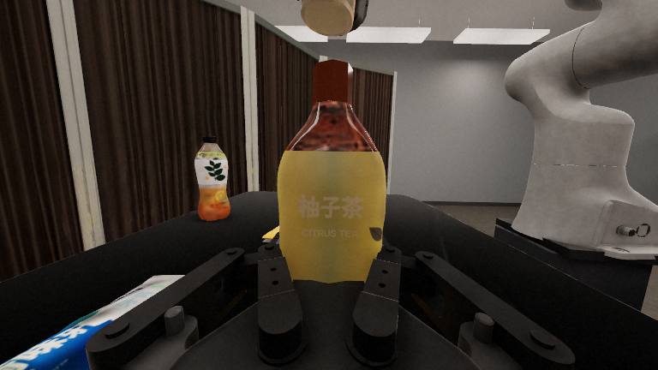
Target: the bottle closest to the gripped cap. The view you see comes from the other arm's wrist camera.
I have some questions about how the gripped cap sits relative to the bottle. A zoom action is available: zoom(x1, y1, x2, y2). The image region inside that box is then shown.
zoom(240, 0, 370, 130)
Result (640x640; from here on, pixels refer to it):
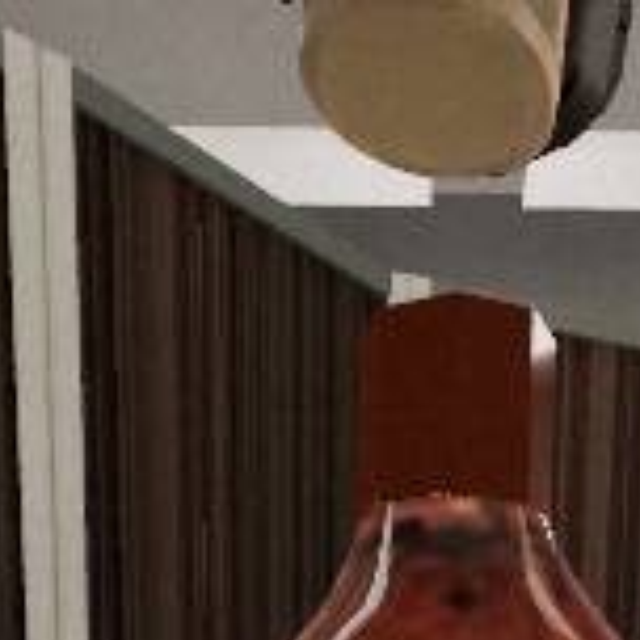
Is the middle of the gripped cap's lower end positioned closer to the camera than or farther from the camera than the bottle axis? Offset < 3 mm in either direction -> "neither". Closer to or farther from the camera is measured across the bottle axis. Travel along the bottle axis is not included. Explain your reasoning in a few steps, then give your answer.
Leading end at [428, 104], bottle at [456, 341]
Gap along the axis ≈ 26.7 mm
Pushed straight on, it lands at [424, 342]
Its miss has a component of 1.7 px farther from the camera
Scale that way ≈ 3.72 px/mm
Offset = 1.7 / 3.72 = 0.5 mm
Answer: neither
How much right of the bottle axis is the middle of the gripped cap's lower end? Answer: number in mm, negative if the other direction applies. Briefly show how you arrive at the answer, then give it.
Leading end at [428, 104], bottle at [456, 341]
Gap along the axis ≈ 26.7 mm
Pushed straight on, it lands at [424, 342]
Its miss has a component of 32.3 px left
Scale that way ≈ 8.08 px/mm
Offset = 32.3 / 8.08 = 4.0 mm
Answer: -4.0
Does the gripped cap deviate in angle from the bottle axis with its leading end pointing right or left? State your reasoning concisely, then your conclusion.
Leading end at [428, 104]
10 mm back along its center line: [439, 13]
If it were straight, that would be at [429, 11]
The difference has a component of 9.8 px right
At about 8.41 px/mm, that's 9.8 / 8.41 = 1.2 mm
Its top leans asin(1.2 / 10) = 7° that way, so its leading end points left
Answer: left
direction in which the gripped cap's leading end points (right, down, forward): [-0.13, 0.98, 0.12]
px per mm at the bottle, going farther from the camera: 3.7
